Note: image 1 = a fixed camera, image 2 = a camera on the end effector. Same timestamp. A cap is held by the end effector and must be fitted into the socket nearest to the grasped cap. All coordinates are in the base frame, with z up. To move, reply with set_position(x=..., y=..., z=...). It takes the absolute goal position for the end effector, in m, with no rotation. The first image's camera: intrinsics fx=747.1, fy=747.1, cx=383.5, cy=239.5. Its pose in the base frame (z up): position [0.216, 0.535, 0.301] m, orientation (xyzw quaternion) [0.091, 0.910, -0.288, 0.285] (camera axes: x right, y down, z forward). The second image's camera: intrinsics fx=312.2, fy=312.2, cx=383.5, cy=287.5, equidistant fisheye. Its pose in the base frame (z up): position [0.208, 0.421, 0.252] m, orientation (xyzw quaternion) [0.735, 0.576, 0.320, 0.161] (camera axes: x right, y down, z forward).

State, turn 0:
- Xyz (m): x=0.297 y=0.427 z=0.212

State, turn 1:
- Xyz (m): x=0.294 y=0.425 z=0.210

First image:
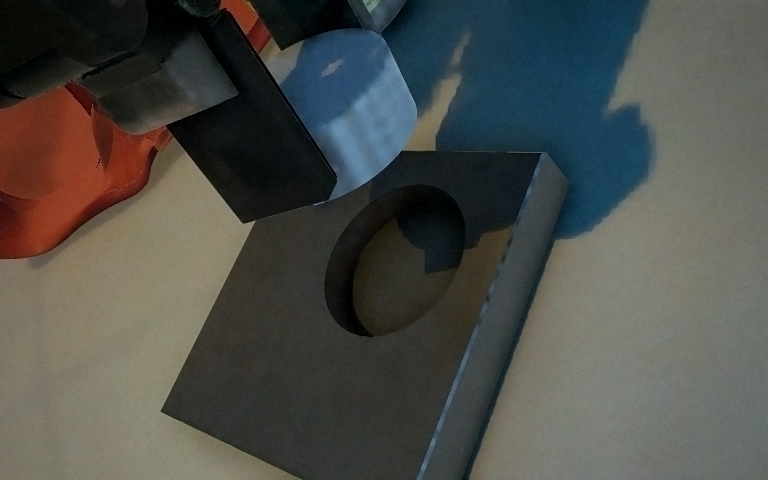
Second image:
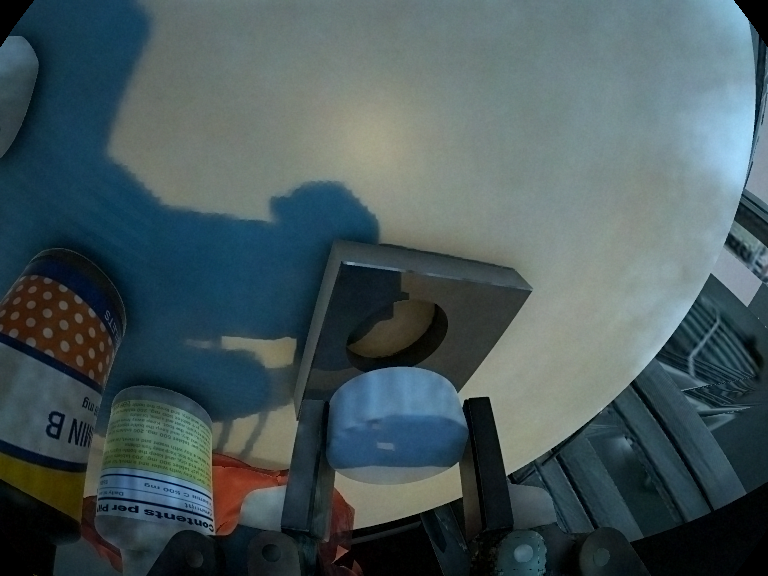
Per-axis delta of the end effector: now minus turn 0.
x=-0.003 y=-0.002 z=-0.002

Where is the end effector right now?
x=0.294 y=0.425 z=0.210

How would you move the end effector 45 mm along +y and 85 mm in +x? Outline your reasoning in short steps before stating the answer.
Now at x=0.294 y=0.425 z=0.210
Move by x=0.085 y=0.045 z=0.000
x: 0.294 + 0.085 = 0.379
y: 0.425 + 0.045 = 0.470
z: 0.210 + 0.000 = 0.210
=> set_position(x=0.379, y=0.470, z=0.210)

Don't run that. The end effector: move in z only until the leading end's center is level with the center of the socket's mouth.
set_position(x=0.294, y=0.425, z=0.180)
